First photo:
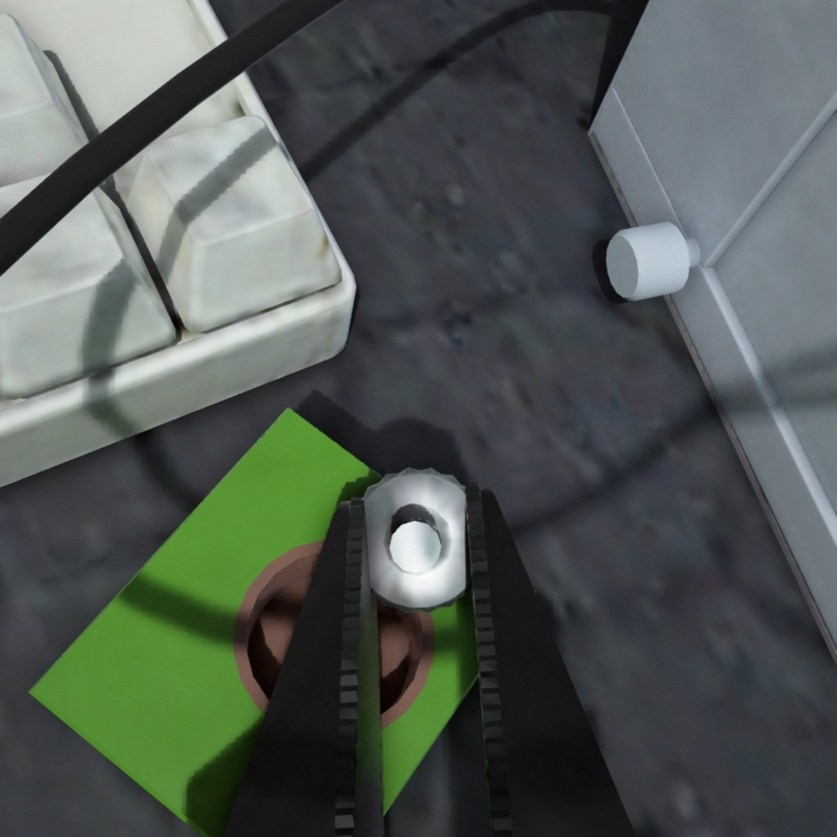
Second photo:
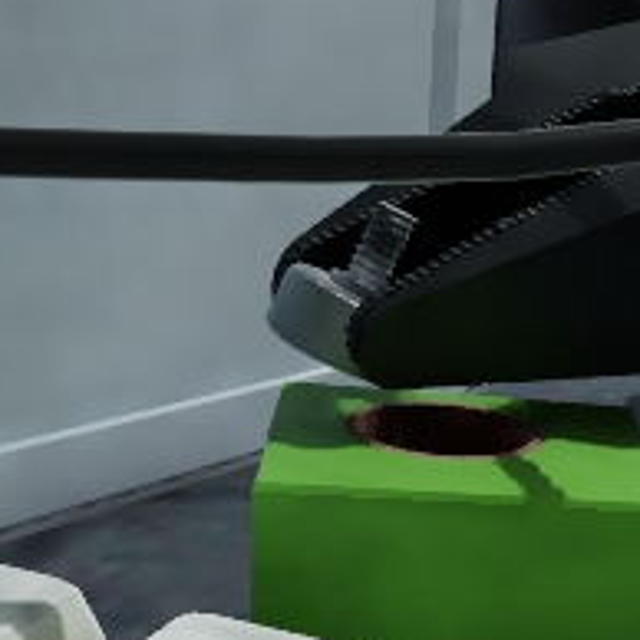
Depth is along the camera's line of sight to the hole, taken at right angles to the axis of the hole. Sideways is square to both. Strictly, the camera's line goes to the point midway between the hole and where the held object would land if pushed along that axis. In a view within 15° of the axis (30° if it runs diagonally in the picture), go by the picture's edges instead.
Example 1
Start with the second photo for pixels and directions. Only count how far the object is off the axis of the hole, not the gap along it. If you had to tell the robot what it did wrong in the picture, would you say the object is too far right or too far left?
I'd say it's too far left.
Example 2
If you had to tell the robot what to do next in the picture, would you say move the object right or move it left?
I'd say move it right.
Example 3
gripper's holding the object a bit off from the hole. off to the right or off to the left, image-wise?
to the left
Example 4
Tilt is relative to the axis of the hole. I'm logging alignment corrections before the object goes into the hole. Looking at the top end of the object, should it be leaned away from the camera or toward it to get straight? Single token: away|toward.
toward
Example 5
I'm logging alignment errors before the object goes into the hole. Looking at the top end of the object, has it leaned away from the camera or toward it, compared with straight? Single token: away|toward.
away
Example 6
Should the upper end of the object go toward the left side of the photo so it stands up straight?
Yes
